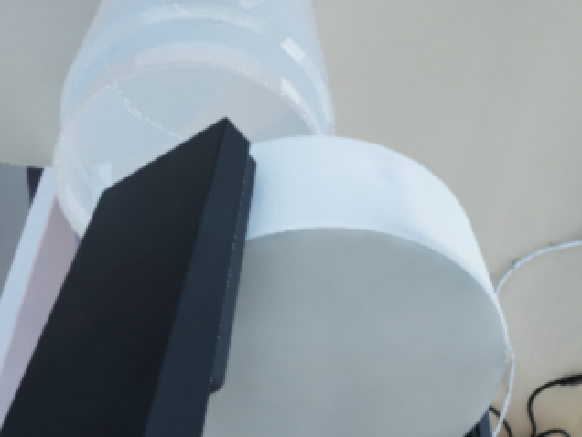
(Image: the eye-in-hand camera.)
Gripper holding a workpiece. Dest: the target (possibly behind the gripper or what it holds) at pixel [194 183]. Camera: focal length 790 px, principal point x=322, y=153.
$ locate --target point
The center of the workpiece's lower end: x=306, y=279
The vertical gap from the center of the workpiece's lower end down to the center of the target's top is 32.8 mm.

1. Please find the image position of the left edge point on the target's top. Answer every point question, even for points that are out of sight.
x=52, y=182
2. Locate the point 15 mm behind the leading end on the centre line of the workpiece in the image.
x=312, y=332
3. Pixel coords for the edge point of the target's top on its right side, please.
x=331, y=184
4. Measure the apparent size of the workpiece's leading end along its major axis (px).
342
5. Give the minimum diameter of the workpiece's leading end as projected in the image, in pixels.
257
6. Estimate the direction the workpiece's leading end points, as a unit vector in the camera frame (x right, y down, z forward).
[-0.08, -0.54, 0.84]
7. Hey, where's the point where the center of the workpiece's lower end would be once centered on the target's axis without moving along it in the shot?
x=184, y=278
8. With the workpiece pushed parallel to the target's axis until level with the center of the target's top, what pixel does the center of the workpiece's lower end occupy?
x=299, y=185
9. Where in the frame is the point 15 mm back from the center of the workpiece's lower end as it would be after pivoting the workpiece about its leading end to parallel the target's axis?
x=311, y=333
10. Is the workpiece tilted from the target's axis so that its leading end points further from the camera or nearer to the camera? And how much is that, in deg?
1 deg further
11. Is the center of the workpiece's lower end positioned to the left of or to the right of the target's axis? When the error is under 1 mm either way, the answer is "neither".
Right
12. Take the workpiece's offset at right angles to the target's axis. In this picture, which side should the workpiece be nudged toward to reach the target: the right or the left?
It should be nudged toward the left.
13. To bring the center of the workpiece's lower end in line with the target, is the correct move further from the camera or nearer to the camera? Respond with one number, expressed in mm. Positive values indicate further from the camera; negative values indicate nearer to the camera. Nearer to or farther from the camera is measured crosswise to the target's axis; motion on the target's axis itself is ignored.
-0.2
